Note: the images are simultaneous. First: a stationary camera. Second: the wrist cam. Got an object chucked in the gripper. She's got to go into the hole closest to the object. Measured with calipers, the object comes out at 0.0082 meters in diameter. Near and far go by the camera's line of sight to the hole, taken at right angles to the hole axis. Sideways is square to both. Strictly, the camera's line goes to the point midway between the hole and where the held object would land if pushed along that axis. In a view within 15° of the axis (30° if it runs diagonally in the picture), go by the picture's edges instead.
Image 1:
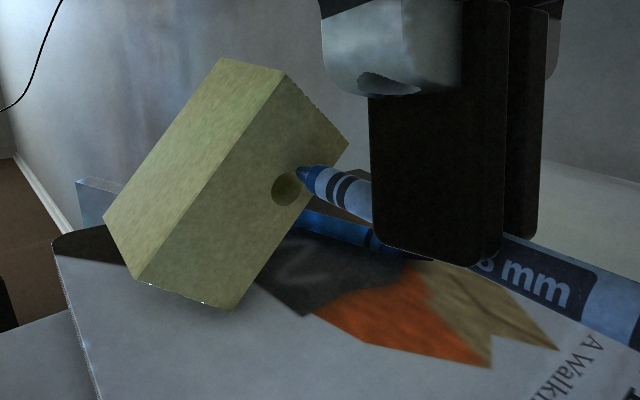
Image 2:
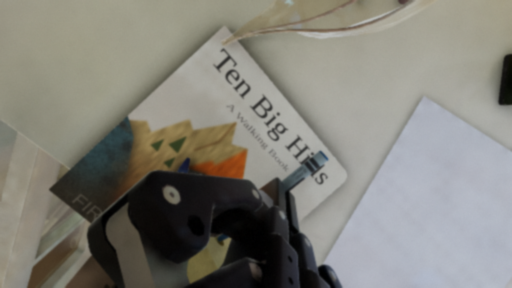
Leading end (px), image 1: [298, 171]
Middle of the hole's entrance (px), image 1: [286, 189]
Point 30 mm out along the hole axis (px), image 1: [359, 234]
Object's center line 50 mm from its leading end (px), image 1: [457, 239]
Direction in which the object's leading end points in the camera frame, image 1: [-0.61, -0.30, 0.74]
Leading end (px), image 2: [218, 240]
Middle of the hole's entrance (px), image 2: [219, 239]
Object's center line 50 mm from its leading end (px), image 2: [275, 194]
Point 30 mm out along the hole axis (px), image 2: [251, 212]
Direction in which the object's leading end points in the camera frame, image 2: [-0.76, 0.64, 0.10]
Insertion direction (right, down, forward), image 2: [-0.76, 0.65, 0.03]
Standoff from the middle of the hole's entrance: 1.5 mm
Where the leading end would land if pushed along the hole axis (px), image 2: [216, 241]
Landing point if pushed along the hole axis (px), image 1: [295, 169]
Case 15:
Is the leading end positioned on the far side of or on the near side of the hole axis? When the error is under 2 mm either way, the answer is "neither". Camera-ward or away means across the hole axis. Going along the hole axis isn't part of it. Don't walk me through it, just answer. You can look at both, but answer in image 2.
Near side
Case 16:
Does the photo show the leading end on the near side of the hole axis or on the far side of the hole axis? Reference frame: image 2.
Near side
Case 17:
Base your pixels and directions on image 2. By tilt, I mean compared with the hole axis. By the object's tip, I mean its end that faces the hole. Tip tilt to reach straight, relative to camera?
4° toward the camera.
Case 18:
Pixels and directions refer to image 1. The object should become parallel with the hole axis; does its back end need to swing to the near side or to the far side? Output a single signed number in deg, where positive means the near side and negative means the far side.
-2
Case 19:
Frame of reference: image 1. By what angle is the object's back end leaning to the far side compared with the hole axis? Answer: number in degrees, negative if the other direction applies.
-2
